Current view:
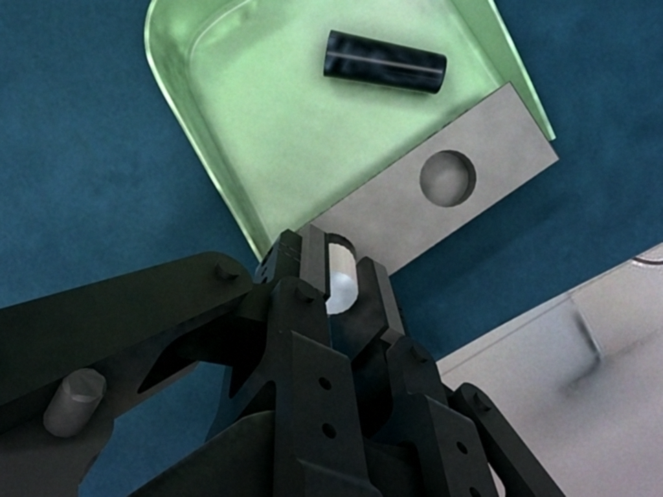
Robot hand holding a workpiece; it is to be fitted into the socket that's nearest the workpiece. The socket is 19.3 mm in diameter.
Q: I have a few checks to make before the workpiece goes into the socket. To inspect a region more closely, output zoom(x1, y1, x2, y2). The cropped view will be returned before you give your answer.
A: zoom(270, 190, 390, 310)
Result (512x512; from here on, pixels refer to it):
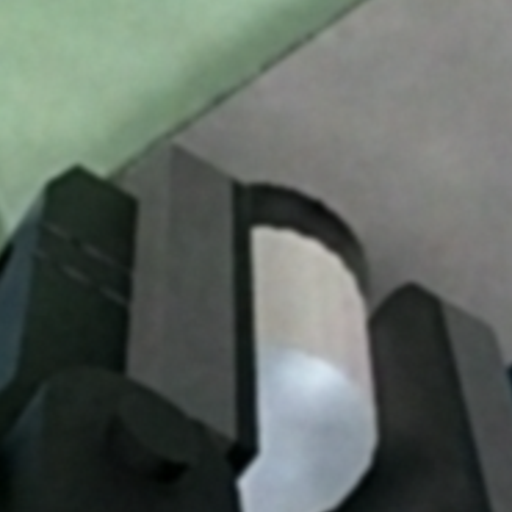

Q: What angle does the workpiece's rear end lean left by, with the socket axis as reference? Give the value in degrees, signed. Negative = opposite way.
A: -0.8

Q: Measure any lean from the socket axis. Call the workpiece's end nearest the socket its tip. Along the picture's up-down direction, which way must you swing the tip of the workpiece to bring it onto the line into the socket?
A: Downward

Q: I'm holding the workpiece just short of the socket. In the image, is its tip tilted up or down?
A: Up

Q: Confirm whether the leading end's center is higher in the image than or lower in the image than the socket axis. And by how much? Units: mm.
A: 0.6 mm higher

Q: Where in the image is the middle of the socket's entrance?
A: (256, 302)

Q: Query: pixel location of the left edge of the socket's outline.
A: (136, 302)

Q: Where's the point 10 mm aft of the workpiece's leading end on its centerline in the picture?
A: (260, 390)

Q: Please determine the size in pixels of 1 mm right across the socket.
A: 12.3

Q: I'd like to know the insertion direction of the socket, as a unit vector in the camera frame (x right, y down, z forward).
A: [0.00, -0.11, 0.99]

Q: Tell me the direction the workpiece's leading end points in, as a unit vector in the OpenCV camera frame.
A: [-0.01, -0.49, 0.87]

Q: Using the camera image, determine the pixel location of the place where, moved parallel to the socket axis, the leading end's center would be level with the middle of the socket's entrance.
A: (259, 295)
